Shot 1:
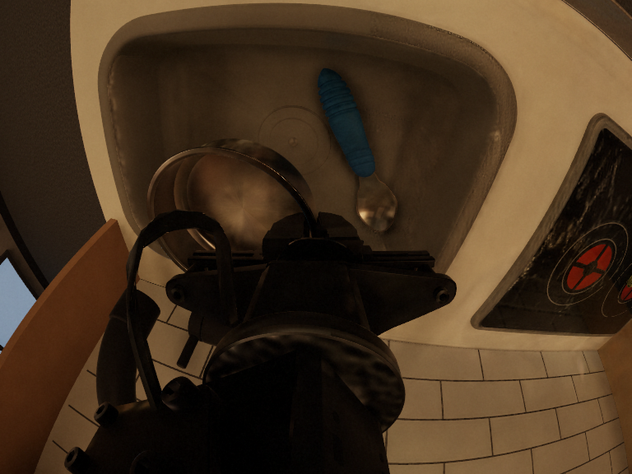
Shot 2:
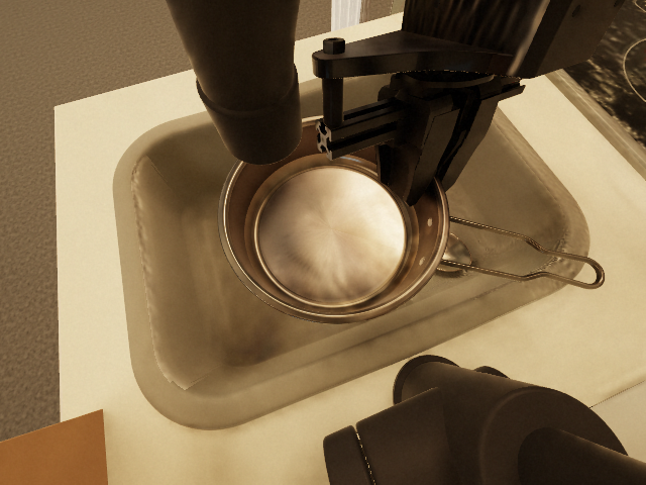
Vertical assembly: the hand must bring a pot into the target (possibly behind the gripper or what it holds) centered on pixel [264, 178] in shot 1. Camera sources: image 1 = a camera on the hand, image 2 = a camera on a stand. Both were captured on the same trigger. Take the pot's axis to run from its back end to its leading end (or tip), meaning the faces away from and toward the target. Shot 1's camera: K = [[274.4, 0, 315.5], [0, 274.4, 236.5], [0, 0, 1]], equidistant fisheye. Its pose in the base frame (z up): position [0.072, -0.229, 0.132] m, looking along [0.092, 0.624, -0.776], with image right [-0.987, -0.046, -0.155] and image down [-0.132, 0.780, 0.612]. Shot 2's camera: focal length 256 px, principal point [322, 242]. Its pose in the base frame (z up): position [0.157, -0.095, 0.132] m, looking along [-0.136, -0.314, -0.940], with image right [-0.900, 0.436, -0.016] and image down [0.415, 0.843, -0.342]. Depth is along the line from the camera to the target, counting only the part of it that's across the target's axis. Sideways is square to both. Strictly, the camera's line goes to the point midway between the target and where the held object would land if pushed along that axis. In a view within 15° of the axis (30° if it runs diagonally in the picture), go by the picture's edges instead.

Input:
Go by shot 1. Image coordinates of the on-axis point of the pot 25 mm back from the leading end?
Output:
[227, 233]

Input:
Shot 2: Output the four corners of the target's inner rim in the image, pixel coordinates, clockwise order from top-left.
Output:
[120, 144], [438, 49], [600, 249], [162, 437]

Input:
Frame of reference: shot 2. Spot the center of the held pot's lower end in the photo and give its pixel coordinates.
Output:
[331, 229]

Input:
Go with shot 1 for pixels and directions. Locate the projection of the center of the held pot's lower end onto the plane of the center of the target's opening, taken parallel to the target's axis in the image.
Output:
[244, 206]

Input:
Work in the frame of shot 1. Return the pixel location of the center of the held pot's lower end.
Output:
[243, 207]

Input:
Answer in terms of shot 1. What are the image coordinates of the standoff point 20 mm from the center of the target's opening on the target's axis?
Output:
[251, 196]

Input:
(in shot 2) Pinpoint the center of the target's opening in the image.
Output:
[337, 191]

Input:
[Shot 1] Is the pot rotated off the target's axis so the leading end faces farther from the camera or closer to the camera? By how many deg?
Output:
0°

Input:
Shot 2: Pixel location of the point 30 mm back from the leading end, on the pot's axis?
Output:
[333, 201]

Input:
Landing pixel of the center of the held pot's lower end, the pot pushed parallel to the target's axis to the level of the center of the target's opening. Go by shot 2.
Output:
[331, 230]

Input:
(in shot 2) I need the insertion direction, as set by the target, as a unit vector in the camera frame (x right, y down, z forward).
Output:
[0.02, 0.34, 0.94]

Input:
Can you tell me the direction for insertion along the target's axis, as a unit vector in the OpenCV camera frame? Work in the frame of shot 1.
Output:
[0.15, -0.61, 0.78]

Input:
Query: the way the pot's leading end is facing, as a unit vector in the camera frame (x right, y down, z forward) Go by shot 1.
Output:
[0.14, -0.62, 0.77]

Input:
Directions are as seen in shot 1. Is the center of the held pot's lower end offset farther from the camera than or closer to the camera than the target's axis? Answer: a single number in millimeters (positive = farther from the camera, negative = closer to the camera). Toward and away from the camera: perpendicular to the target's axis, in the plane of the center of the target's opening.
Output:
24

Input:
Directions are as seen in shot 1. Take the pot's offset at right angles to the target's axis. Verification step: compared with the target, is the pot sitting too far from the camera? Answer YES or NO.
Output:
YES

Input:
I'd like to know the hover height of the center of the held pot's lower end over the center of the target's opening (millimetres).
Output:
1 mm

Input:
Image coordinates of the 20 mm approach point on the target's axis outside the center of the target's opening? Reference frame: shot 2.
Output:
[338, 170]

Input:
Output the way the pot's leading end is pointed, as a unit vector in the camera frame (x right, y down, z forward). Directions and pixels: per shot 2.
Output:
[-0.01, 0.34, 0.94]
